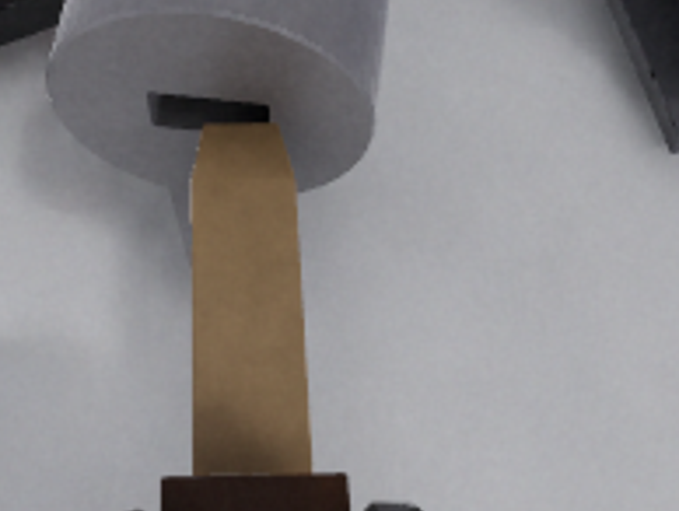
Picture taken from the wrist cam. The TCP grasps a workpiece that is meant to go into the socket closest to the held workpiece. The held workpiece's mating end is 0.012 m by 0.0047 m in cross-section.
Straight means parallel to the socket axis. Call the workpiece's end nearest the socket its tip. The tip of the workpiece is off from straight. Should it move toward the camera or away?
toward
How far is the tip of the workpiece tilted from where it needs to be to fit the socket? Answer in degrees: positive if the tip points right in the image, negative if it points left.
-9°
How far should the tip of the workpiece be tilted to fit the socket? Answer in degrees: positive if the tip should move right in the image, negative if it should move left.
+9°
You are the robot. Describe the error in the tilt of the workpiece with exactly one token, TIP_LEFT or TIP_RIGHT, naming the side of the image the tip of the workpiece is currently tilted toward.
TIP_LEFT
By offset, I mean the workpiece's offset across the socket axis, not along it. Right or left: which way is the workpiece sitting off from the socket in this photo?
right
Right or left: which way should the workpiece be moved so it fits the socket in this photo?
left
